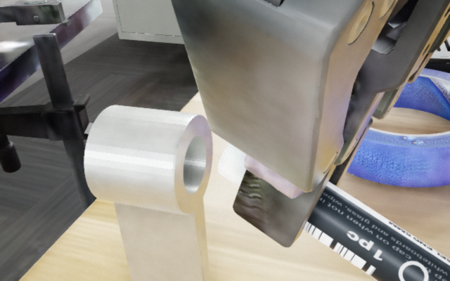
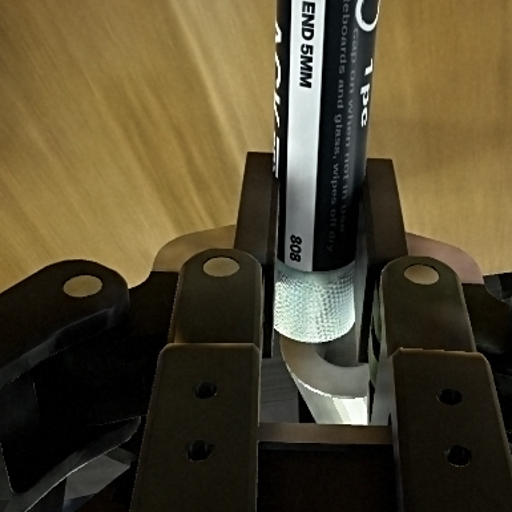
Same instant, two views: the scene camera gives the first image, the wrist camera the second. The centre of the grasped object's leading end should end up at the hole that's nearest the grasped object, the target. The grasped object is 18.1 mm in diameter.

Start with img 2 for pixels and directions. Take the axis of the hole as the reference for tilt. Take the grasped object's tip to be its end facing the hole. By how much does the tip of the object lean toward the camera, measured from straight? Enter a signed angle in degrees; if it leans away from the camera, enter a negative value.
16°
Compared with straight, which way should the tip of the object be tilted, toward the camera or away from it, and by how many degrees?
Away from the camera, 16°
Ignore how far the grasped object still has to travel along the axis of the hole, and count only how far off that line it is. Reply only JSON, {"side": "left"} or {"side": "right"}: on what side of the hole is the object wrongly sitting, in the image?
{"side": "left"}
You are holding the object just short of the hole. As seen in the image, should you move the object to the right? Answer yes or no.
Yes
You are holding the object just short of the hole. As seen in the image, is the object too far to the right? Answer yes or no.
No
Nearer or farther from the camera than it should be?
nearer
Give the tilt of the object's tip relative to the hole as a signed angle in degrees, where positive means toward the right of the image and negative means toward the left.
-20°
